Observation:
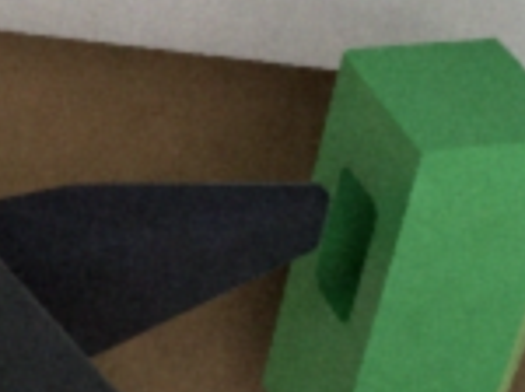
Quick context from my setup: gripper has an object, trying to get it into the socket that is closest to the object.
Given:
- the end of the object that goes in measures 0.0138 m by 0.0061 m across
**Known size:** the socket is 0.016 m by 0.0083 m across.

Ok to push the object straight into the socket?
No. Swing the object's back end 7 degrees up in the image and 4 degrees closer to the camera, pivoting on its leading end. Turn it 9 degrees counterclockwise, as seen from its back end. Move the object 3.5 mm down in the image and 1.6 mm farther from the camera. Then push it straight in.

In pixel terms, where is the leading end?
(323, 214)

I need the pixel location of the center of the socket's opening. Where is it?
(345, 246)

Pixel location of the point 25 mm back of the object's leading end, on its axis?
(94, 270)

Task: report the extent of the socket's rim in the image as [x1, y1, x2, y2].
[313, 160, 379, 331]

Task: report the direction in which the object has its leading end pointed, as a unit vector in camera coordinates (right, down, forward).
[0.95, -0.21, 0.25]

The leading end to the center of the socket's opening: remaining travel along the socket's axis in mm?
2.7 mm

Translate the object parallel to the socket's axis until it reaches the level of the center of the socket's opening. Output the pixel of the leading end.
(347, 211)
